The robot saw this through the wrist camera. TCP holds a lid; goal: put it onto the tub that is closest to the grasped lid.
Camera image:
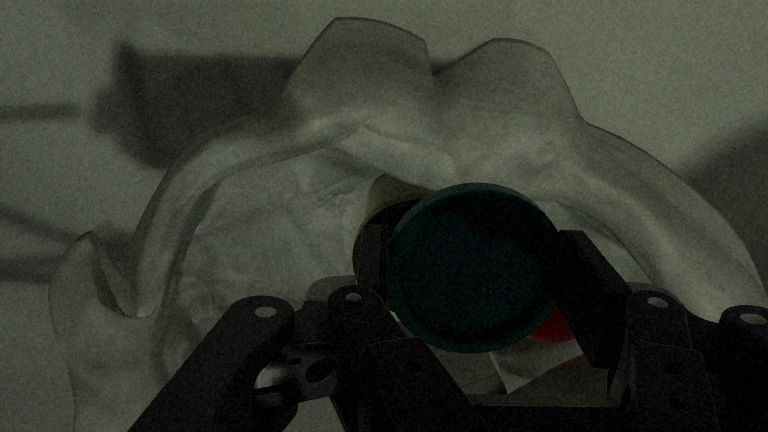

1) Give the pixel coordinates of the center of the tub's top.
(418, 260)
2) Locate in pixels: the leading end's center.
(472, 265)
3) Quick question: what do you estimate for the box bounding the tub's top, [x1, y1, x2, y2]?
[352, 199, 484, 315]
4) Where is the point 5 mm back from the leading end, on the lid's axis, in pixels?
(474, 273)
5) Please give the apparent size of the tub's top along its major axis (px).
132 px
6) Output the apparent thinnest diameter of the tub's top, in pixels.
116 px
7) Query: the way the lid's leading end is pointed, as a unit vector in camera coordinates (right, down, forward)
[-0.01, -0.35, 0.94]
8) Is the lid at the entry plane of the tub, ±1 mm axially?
no
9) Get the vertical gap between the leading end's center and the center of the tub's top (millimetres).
30.9 mm
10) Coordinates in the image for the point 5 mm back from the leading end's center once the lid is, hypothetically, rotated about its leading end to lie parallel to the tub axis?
(474, 274)
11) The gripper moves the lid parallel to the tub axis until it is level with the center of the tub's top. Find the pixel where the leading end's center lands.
(457, 220)
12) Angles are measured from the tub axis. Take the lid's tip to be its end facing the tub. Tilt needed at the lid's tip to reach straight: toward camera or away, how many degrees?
Toward, 4°
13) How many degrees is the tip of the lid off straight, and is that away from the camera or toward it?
4°, away from the camera
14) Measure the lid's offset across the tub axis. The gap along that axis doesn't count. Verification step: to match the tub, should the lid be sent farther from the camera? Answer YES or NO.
YES
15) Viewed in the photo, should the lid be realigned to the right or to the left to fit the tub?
Left
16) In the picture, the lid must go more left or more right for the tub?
More left
